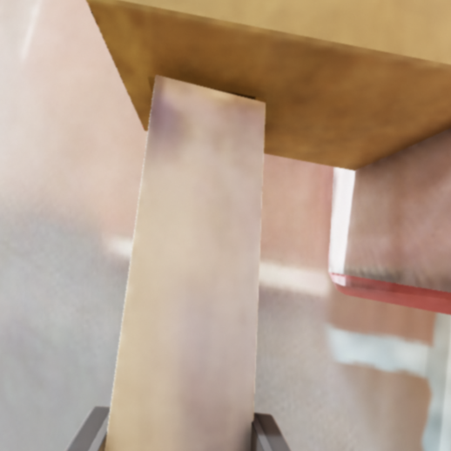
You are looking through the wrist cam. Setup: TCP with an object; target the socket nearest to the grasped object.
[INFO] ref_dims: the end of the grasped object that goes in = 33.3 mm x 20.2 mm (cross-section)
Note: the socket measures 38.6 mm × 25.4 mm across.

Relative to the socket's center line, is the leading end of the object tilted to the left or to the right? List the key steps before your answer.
Leading end at [205, 110]
50 mm back along its center line: [190, 264]
If it were straight, that would be at [176, 261]
The difference has a component of 14.2 px to the right
At about 3.33 px/mm, that's 14.2 / 3.33 = 4.3 mm
Its tail end leans asin(4.3 / 50) = 5° that way, so its leading end points to the left
Answer: Left
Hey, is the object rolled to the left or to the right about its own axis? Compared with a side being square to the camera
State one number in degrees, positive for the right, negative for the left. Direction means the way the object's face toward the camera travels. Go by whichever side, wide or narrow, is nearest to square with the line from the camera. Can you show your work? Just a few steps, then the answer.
Across its leading end, its midline runs from [154, 98] to [252, 121]
Square to the camera, that would run from [154, 105] to [255, 115]
So it's rolled about 10° to the right
Answer: 10
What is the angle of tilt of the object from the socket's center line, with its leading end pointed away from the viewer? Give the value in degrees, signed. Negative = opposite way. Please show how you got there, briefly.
If it were straight, the object would be seen about 60° from end-on
It's seen about 54° from end-on
Its tail end leans 60 - 54 = 6° toward the viewer, so its leading end points away from the viewer
Answer: 6
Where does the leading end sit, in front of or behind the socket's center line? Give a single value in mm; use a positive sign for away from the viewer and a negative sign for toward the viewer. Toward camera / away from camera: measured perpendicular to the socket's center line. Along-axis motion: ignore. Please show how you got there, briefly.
Leading end at [205, 110], socket at [205, 110]
Gap along the axis ≈ 5.2 mm
Pushed straight in, it lands at [208, 95]
Its miss has a component of 14.7 px toward the viewer
Scale that way ≈ 1.68 px/mm
Offset = 14.7 / 1.68 = 8.8 mm
Answer: -8.8
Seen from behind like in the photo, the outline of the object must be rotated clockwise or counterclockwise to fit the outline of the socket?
counterclockwise
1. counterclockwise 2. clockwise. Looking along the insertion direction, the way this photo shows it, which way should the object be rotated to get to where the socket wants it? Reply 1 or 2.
1
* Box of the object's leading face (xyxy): [153, 74, 266, 136]
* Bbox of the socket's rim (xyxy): [146, 76, 267, 135]
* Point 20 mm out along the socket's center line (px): [195, 162]
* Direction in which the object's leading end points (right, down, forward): [0.09, -0.98, 0.18]
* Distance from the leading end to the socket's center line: 8.8 mm
